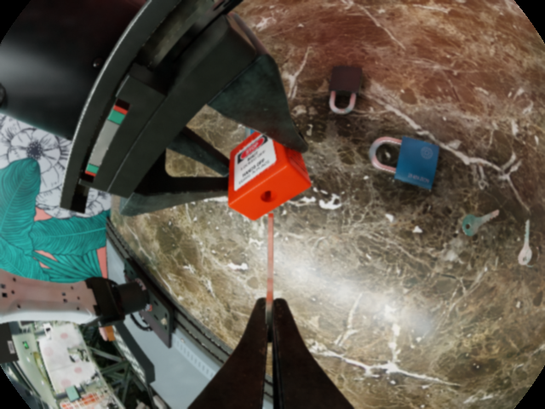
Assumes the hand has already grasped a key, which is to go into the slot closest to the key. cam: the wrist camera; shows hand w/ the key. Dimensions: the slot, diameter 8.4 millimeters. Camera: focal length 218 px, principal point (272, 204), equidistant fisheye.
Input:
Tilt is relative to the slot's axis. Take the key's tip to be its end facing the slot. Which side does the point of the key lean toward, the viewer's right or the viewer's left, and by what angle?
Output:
The viewer's right, 8°
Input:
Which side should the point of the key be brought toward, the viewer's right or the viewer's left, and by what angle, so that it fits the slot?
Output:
The viewer's left, 8°
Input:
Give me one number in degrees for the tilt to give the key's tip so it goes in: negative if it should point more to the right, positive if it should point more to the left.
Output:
+8°
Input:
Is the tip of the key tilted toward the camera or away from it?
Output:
toward
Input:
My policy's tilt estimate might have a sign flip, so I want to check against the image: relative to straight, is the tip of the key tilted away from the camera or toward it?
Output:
The tip is tilted toward the camera.
